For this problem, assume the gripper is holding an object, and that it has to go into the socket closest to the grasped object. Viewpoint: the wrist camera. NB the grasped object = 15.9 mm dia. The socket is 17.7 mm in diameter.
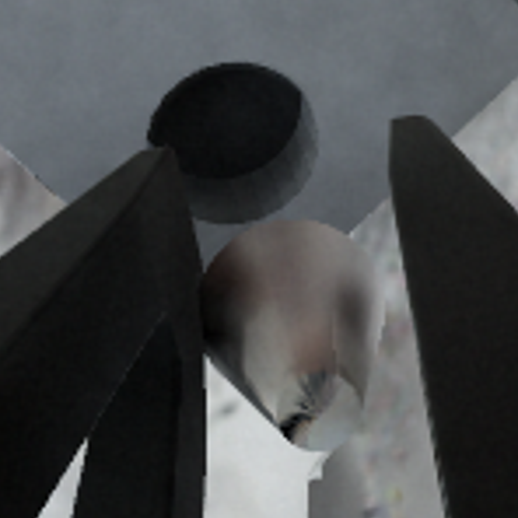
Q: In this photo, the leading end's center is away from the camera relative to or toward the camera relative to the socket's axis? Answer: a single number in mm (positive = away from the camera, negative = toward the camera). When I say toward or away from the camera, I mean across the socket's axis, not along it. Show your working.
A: Leading end at [289, 309], socket at [233, 144]
Gap along the axis ≈ 27.9 mm
Pushed straight in, it lands at [248, 172]
Its miss has a component of 31.3 px away from the camera
Scale that way ≈ 9.04 px/mm
Offset = 31.3 / 9.04 = 3.5 mm
Answer: 3.5
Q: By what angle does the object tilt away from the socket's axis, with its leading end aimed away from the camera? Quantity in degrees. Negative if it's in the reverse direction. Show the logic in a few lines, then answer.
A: Leading end at [289, 309]
10 mm back along its center line: [306, 362]
If it were straight, that would be at [309, 375]
The difference has a component of 12.5 px toward the camera
At about 11.43 px/mm, that's 12.5 / 11.43 = 1.1 mm
Its back end leans asin(1.1 / 10) = 6° that way, so its leading end points away from the camera
Answer: 6
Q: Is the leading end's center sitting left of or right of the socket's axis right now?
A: Right
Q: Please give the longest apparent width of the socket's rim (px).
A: 176 px
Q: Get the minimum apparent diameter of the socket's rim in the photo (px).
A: 161 px
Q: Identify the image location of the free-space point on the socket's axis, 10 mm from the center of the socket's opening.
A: [245, 185]
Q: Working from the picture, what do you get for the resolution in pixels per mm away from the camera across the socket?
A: 9.1
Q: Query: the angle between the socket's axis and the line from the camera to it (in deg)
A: 24°
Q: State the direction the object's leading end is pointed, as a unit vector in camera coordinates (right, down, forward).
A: [-0.10, -0.15, 0.98]
